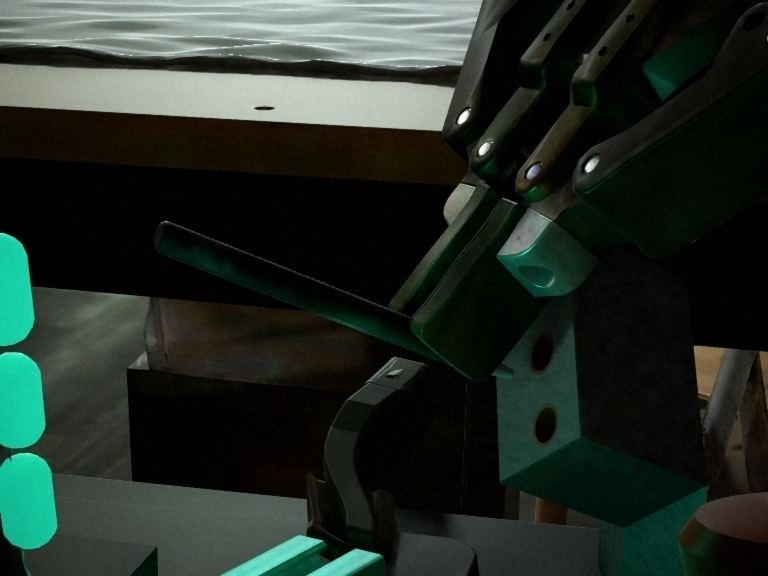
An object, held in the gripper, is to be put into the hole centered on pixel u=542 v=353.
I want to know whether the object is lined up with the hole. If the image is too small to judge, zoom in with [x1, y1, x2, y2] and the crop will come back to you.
[440, 300, 580, 440]
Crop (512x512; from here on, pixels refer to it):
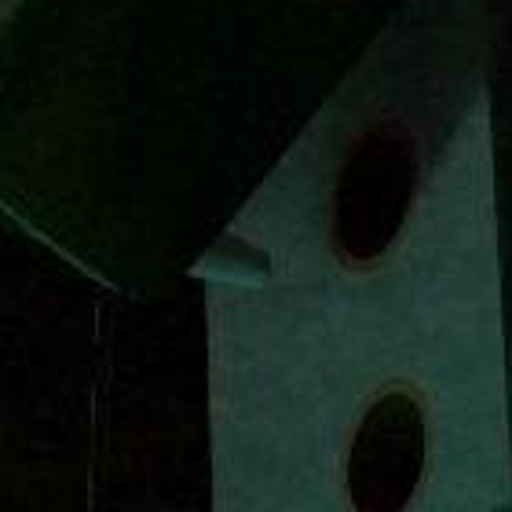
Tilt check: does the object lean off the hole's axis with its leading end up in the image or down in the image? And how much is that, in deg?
1 degree up
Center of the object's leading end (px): [263, 268]
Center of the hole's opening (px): [373, 196]
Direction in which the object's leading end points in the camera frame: [0.81, 0.32, 0.49]
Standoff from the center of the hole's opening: 0.61 cm
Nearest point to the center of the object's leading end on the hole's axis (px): [301, 166]
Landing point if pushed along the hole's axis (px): [335, 297]
